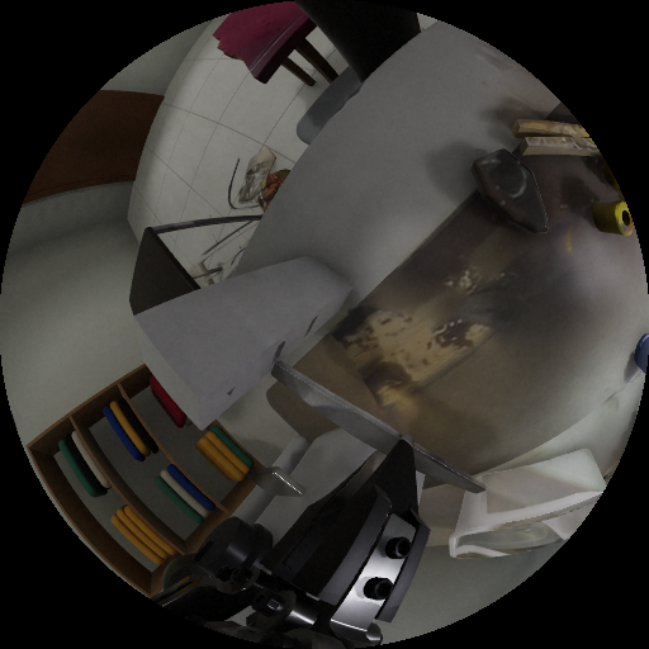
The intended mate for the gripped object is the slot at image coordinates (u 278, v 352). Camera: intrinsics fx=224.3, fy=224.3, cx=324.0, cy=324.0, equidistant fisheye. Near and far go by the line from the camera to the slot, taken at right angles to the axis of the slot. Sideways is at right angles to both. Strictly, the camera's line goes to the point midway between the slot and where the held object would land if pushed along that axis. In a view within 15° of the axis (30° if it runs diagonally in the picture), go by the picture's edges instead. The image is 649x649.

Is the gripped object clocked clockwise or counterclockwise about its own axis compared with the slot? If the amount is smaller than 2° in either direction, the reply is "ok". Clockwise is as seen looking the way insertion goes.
Clockwise
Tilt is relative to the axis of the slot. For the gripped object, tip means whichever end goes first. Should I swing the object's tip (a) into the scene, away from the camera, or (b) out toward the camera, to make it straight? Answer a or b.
b
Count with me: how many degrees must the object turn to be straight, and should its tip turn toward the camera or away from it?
3 degrees, toward the camera.
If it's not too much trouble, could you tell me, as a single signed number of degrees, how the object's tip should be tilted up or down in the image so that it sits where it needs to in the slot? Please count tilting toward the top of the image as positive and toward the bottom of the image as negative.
+2°
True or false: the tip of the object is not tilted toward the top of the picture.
True
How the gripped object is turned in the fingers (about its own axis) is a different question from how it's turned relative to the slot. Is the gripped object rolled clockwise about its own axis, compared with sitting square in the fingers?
Yes
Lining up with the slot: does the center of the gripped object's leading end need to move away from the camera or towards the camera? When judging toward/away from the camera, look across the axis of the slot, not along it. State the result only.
Towards
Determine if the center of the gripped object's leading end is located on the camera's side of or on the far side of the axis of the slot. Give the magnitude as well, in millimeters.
Far side, 9 mm
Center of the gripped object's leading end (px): (274, 366)
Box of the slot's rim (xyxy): [270, 339, 286, 365]
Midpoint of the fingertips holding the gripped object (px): (398, 439)
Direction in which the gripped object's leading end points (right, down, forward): [-0.82, -0.53, 0.21]
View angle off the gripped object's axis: 74°
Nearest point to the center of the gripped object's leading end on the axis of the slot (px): (278, 352)
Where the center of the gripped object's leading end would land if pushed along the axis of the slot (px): (274, 366)
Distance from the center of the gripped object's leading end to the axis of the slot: 10 mm
